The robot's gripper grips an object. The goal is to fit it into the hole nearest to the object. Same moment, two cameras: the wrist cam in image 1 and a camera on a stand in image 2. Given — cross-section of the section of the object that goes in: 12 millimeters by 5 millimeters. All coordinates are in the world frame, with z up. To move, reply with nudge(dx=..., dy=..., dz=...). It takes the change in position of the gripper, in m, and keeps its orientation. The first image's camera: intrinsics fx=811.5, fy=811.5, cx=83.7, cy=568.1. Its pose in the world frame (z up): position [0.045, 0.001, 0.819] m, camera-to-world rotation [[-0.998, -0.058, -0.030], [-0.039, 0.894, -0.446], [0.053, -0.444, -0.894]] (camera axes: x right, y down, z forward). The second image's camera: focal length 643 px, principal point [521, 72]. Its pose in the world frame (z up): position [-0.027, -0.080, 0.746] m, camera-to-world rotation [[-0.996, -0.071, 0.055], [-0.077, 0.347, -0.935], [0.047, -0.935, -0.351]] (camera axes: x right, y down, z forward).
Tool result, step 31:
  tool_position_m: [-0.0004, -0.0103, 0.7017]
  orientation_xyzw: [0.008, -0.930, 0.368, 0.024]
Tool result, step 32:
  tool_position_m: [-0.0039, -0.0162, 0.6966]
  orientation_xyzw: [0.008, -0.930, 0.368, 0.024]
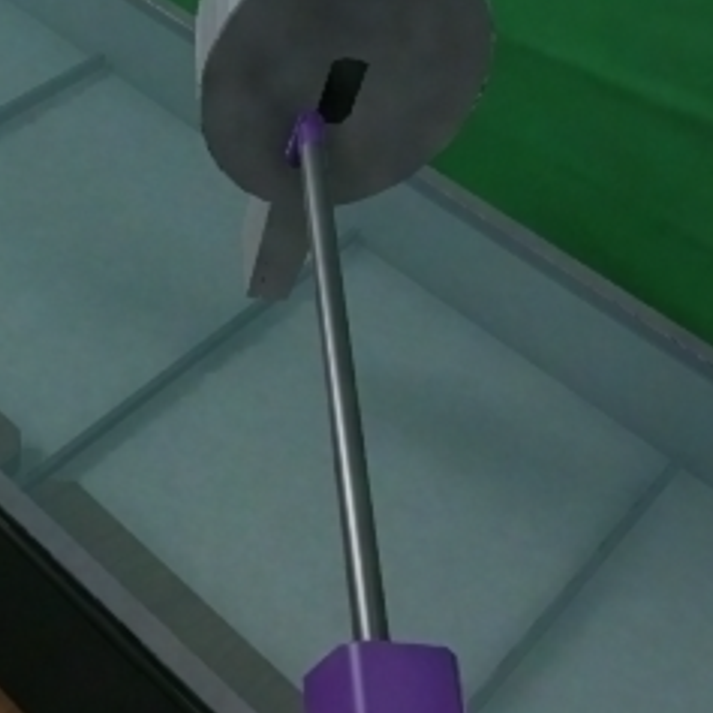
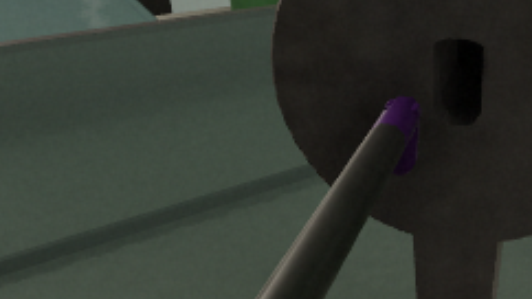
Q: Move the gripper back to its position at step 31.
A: nudge(dx=0.0035, dy=0.0059, dz=0.0051)

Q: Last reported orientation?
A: [0.008, -0.930, 0.368, 0.024]
